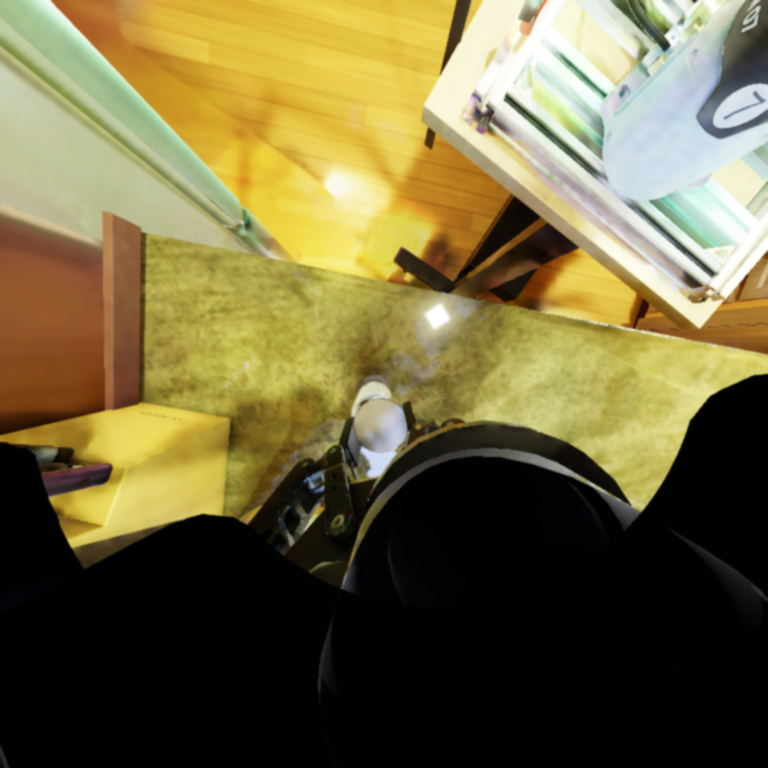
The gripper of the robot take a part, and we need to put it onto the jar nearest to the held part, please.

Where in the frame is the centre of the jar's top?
(372, 417)
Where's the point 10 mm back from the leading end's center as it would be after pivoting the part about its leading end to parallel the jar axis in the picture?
(382, 426)
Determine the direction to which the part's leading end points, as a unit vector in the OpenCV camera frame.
[0.14, -0.02, 0.99]
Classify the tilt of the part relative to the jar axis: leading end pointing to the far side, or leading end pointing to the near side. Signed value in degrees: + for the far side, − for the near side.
8
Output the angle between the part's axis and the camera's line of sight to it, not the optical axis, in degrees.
14
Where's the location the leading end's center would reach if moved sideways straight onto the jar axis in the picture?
(372, 422)
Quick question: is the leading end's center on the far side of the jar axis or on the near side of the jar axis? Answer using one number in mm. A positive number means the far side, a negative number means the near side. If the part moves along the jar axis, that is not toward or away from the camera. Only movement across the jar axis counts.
0
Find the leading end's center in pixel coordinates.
(382, 422)
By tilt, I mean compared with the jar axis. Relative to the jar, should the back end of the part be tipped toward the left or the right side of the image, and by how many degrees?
Toward the right side, 10 degrees
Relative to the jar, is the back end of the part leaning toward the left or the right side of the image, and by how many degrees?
Toward the left side, 10 degrees
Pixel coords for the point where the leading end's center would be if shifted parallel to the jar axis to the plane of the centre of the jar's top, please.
(382, 417)
